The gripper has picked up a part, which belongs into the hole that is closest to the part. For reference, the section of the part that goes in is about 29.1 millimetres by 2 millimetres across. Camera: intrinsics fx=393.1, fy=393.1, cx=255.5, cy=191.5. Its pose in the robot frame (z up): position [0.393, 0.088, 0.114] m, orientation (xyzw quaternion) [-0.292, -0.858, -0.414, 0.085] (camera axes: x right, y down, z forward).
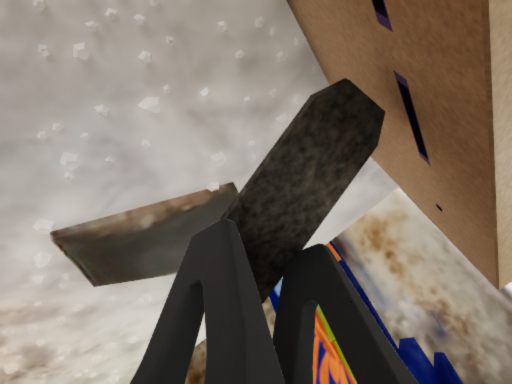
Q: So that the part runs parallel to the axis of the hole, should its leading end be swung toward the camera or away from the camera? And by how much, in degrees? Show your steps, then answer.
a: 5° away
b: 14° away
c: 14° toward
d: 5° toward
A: If it were straight, the part would be seen about 78° from end-on
It's seen about 83° from end-on
Its tail end leans 83 - 78 = 5° away from the camera, so its leading end points toward the camera
Final answer: a

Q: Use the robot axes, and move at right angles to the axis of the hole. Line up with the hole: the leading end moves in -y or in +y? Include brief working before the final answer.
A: Move down in the image ≈ 13.1 mm, along [-0.04, 0.62, 0.79]
Move away from the camera ≈ 3.1 mm, along [-0.05, 0.78, -0.62]
y: 13.1 × 0.62 + 3.1 × 0.78 = 10.5 mm
Final answer: +y

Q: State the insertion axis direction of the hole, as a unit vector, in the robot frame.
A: [-1.00, -0.06, 0.00]

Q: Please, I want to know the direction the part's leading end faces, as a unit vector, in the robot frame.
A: [-0.93, -0.31, -0.17]

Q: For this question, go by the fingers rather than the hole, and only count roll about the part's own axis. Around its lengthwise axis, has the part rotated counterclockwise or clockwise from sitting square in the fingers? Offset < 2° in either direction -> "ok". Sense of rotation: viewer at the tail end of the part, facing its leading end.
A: ok

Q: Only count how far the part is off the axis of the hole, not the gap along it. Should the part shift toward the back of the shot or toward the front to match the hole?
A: Toward the back

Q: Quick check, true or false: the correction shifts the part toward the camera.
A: False

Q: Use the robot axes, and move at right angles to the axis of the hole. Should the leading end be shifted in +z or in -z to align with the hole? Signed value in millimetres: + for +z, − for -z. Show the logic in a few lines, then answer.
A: Move down in the image ≈ 13.1 mm, along [-0.04, 0.62, 0.79]
Move away from the camera ≈ 3.1 mm, along [-0.05, 0.78, -0.62]
z: 13.1 × 0.79 + 3.1 × -0.62 = 8.4 mm
Final answer: +8.4

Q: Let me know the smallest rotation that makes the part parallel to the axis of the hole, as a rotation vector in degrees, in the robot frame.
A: [-1, 10, -15]

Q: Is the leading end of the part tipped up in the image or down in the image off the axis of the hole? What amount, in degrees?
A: Up, 17°

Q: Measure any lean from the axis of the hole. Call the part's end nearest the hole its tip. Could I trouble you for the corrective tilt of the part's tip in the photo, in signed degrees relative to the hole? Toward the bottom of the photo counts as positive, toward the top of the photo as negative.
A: +17°

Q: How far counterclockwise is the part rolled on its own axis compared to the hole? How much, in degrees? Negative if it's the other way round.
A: +9

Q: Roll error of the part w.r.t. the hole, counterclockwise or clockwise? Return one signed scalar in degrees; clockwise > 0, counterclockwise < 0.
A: -9
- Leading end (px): [366, 95]
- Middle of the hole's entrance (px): [414, 124]
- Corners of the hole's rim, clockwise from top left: [397, 80], [407, 88], [428, 159], [419, 151]
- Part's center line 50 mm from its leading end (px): [254, 248]
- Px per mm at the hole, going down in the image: 3.9
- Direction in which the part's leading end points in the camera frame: [0.56, -0.80, -0.22]
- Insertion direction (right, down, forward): [0.79, -0.60, -0.14]
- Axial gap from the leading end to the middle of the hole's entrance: 5.8 mm
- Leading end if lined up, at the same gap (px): [395, 137]
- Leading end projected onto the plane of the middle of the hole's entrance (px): [385, 80]
